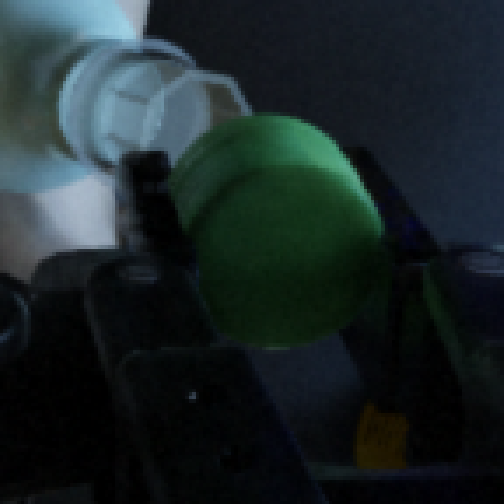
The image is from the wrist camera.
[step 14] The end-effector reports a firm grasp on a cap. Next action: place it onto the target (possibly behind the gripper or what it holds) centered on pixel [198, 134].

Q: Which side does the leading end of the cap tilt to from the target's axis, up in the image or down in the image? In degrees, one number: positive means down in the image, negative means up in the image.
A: -17

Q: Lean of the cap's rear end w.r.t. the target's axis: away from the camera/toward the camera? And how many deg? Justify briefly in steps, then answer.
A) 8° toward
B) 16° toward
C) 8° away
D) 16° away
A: Leading end at (258, 204)
10 mm back along its center line: (273, 235)
If it were straight, that would be at (302, 222)
The difference has a component of 18.2 px toward the camera
At about 6.46 px/mm, that's 18.2 / 6.46 = 2.8 mm
Its rear end leans asin(2.8 / 10) = 16° that way, so its leading end points away from the camera
=> B

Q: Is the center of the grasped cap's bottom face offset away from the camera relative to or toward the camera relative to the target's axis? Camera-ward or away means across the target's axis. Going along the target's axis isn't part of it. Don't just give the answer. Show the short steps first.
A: Leading end at (258, 204), target at (198, 134)
Gap along the axis ≈ 25.3 mm
Pushed straight on, it lands at (168, 168)
Its miss has a component of 16.2 px toward the camera
Scale that way ≈ 5.58 px/mm
Offset = 16.2 / 5.58 = 2.9 mm
=> toward
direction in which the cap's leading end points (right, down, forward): [-0.02, -0.32, 0.95]
